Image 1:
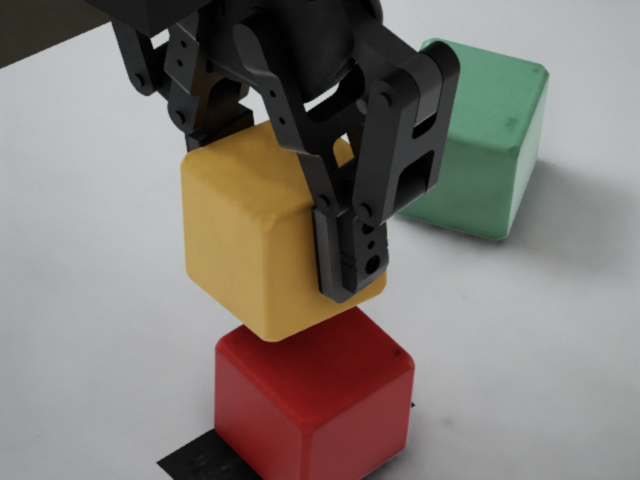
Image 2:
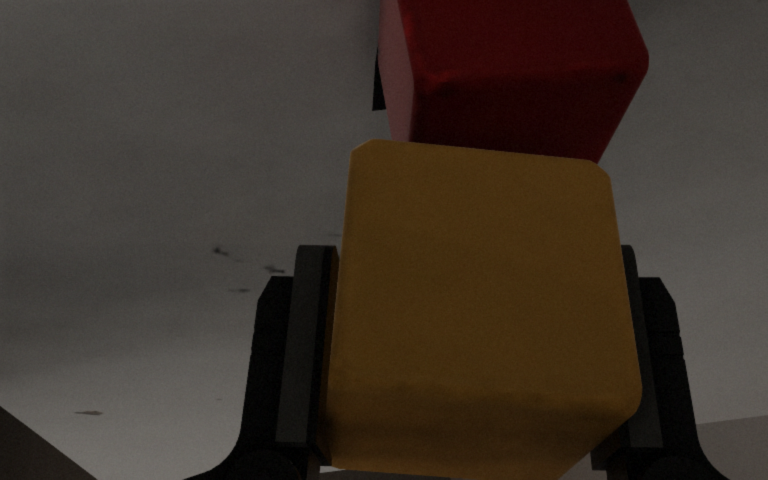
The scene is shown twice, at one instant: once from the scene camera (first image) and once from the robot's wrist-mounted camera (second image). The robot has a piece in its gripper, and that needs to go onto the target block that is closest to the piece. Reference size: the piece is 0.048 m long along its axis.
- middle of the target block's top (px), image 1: (315, 349)
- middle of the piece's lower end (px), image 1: (286, 285)
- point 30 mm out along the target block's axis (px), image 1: (319, 288)
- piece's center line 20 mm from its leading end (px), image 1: (284, 234)
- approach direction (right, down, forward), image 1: [-0.04, 0.67, 0.74]
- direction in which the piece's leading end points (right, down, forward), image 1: [0.01, 0.82, 0.58]
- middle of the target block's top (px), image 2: (515, 144)
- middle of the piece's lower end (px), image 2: (459, 217)
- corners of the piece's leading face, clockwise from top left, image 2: (353, 131), (610, 157), (539, 282), (341, 264)
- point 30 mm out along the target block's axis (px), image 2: (549, 266)
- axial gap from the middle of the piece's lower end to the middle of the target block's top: 16.7 mm
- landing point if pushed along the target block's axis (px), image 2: (444, 151)
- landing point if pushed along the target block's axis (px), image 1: (284, 319)

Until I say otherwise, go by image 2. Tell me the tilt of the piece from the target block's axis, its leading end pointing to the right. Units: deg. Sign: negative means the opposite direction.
9

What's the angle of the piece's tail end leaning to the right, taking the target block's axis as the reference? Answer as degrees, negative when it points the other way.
-9

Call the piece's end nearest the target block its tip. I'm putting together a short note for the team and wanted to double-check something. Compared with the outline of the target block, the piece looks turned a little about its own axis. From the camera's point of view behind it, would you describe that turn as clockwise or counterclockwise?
Clockwise

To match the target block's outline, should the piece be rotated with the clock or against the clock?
against

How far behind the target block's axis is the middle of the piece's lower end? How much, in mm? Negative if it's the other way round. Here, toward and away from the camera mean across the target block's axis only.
-4.8

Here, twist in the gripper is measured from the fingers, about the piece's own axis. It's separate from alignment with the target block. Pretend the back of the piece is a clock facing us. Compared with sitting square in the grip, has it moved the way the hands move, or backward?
It has moved the way the hands move, 8°.

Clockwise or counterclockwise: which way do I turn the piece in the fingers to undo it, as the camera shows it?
counterclockwise

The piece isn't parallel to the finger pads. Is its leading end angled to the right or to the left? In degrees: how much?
1° right

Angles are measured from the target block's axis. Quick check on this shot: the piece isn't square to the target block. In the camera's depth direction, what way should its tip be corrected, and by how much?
Toward the camera, 9°

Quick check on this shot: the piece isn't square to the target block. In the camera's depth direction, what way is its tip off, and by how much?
Away from the camera, 9°

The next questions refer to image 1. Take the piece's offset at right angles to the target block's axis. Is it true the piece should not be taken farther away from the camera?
Yes

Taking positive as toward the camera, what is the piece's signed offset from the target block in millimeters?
-12.1 mm

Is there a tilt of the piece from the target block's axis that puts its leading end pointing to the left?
no

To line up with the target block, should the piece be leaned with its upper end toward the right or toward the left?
Its upper end should be leaned toward the right.
